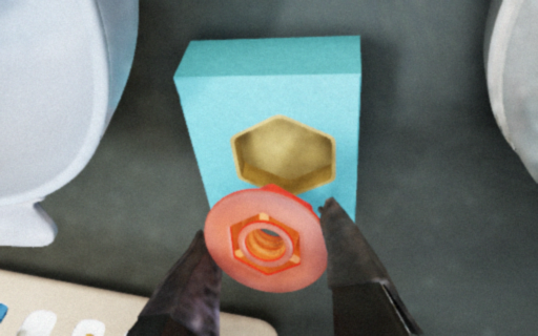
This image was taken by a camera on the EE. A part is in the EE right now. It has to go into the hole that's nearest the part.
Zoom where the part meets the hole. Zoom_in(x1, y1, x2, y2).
zoom_in(180, 80, 400, 300)
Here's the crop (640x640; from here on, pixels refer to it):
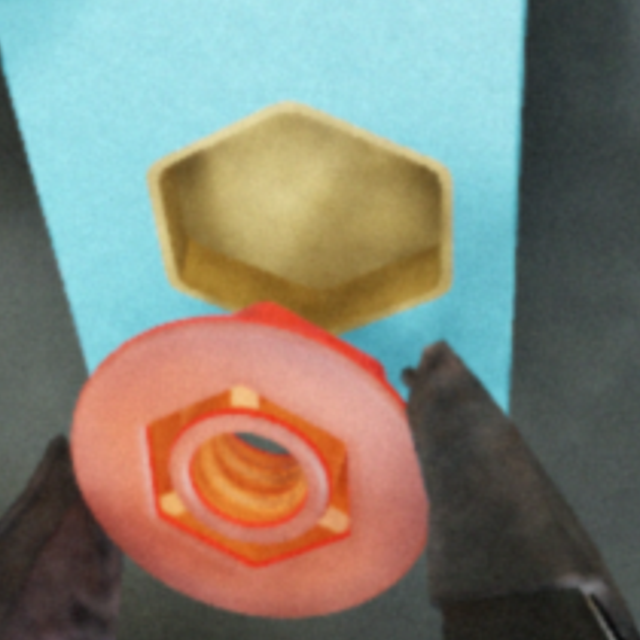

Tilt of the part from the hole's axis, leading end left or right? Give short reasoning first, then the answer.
Leading end at [274, 408]
10 mm back along its center line: [252, 467]
If it were straight, that would be at [263, 485]
The difference has a component of 12.7 px left
At about 10.04 px/mm, that's 12.7 / 10.04 = 1.3 mm
Its rear end leans asin(1.3 / 10) = 7° that way, so its leading end points right
Final answer: right

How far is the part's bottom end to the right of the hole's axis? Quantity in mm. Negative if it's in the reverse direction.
-0.3

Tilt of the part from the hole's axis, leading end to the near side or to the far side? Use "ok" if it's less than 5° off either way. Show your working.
Leading end at [274, 408]
10 mm back along its center line: [252, 467]
If it were straight, that would be at [263, 485]
The difference has a component of 13.5 px to the near side
At about 5.95 px/mm, that's 13.5 / 5.95 = 2.3 mm
Its rear end leans asin(2.3 / 10) = 13° that way, so its leading end points to the far side
Final answer: far side

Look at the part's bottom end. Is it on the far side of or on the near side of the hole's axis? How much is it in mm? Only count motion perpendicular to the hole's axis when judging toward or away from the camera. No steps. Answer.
far side, 9.4 mm

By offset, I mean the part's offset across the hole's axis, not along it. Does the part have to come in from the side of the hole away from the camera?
Yes

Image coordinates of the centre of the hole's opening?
[302, 231]

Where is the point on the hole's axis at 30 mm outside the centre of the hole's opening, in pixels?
[271, 449]

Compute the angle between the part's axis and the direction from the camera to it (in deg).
39°

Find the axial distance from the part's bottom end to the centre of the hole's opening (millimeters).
17.5 mm

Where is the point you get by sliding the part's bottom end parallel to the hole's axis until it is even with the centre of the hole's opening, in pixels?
[291, 289]

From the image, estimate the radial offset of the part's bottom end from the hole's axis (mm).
9.4 mm
